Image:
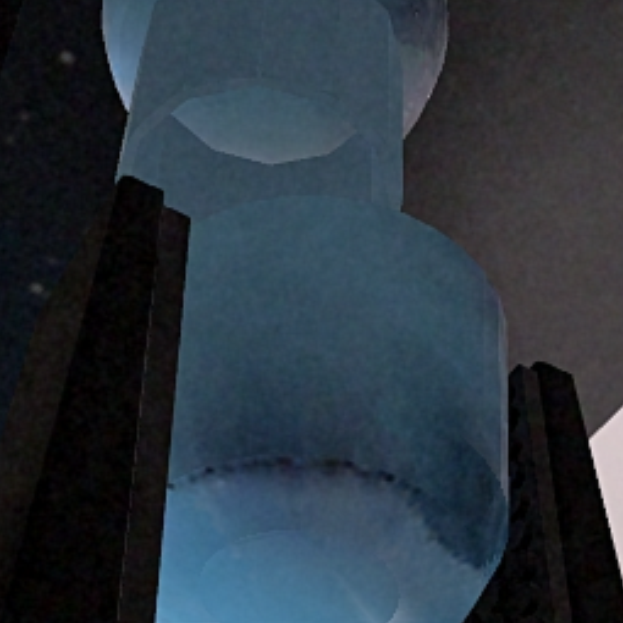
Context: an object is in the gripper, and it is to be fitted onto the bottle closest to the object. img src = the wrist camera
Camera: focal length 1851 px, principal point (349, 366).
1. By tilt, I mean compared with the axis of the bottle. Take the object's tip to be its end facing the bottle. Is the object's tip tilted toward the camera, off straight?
Yes.
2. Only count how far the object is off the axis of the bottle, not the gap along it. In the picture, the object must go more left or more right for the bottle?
More left
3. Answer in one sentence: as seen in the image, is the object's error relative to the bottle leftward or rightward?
Its error is rightward.
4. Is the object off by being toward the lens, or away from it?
Toward the lens, 2.3 mm.
